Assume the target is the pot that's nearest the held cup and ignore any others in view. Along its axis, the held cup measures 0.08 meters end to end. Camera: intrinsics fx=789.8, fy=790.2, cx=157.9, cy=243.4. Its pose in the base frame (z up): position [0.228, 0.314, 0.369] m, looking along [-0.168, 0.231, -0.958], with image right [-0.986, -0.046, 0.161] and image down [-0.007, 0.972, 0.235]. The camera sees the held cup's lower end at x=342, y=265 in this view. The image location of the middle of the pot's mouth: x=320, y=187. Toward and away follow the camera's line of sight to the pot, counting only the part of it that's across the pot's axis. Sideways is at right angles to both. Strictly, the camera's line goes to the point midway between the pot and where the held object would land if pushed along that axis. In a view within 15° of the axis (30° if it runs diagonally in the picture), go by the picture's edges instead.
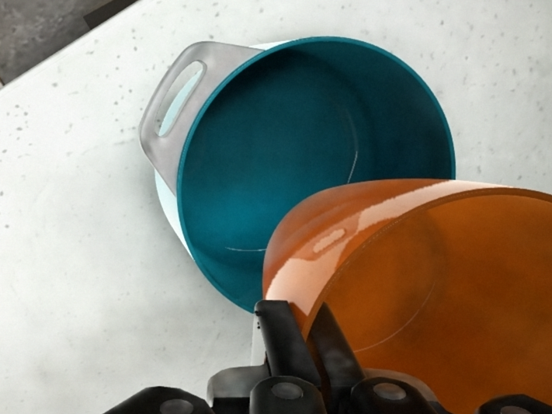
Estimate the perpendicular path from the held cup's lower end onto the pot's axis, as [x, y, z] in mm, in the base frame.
[-18.9, -12.0, 0.0]
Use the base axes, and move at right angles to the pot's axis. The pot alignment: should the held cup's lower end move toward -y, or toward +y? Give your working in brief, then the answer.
Move toward the bottom of the picture ≈ -19.3 mm, along [0.45, 0.89, 0.00]
Move further from the camera ≈ 11.4 mm, along [-0.89, 0.45, 0.00]
y: -19.3 × 0.89 + 11.4 × 0.45 = -12.0 mm
Final answer: -y
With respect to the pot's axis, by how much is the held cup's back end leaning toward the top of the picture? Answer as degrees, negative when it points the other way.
-2
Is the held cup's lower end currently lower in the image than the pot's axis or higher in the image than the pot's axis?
lower
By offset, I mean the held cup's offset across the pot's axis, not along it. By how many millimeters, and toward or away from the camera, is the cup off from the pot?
11.4 mm toward the camera.
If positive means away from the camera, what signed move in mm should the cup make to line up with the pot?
+11.4 mm
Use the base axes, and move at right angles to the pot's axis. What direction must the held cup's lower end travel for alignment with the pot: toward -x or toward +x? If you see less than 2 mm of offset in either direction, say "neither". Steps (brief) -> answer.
Move toward the bottom of the picture ≈ -19.3 mm, along [0.45, 0.89, 0.00]
Move further from the camera ≈ 11.4 mm, along [-0.89, 0.45, 0.00]
x: -19.3 × 0.45 + 11.4 × -0.89 = -18.8 mm
Final answer: -x
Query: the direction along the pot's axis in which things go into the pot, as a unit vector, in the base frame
[0.00, 0.00, -1.00]
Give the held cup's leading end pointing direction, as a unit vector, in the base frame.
[-0.04, -0.03, -1.00]
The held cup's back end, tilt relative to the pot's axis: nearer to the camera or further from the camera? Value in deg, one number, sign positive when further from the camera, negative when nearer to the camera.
-1
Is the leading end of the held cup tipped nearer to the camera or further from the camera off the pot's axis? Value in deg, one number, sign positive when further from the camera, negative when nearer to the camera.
1
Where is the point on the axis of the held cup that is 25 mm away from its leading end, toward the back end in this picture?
x=374, y=292
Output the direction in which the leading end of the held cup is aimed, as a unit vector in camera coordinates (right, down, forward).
[-0.13, -0.26, 0.96]
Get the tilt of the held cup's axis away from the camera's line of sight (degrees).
26
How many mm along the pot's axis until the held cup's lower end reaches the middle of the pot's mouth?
71.4 mm
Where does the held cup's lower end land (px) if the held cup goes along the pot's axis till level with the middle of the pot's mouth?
x=271, y=217
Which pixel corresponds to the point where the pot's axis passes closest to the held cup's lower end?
x=405, y=226
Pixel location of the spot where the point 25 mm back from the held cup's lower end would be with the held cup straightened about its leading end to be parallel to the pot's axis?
x=377, y=289
